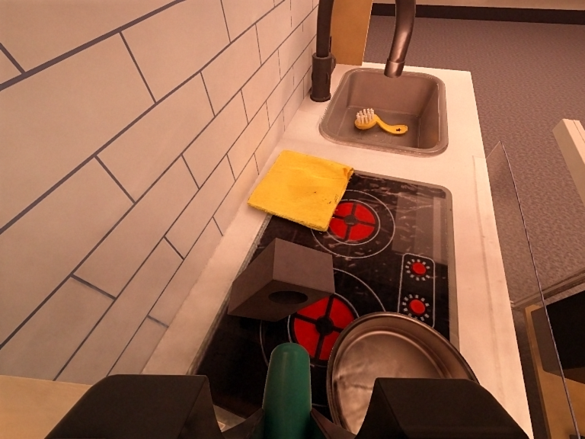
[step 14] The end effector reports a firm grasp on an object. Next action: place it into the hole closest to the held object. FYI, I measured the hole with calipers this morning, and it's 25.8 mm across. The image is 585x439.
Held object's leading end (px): (290, 343)
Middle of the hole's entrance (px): (288, 298)
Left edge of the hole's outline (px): (268, 297)
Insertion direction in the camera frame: [0.02, -0.81, 0.59]
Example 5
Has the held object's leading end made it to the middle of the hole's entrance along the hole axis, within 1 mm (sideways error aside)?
No
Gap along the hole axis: 25.8 mm
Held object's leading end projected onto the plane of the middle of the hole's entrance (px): (291, 300)
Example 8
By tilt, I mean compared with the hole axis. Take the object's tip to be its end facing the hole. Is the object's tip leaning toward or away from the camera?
It's leaning away from the camera.
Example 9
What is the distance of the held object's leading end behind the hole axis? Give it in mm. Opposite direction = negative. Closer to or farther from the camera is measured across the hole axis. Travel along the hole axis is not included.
+5.2
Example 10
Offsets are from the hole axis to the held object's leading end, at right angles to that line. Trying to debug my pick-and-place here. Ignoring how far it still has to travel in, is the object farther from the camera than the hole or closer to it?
Farther
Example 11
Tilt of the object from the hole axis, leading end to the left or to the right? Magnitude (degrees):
Right, 1°
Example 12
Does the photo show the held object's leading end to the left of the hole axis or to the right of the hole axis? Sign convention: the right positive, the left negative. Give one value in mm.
+2.2
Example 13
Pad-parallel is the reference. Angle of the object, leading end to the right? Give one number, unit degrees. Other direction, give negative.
+1
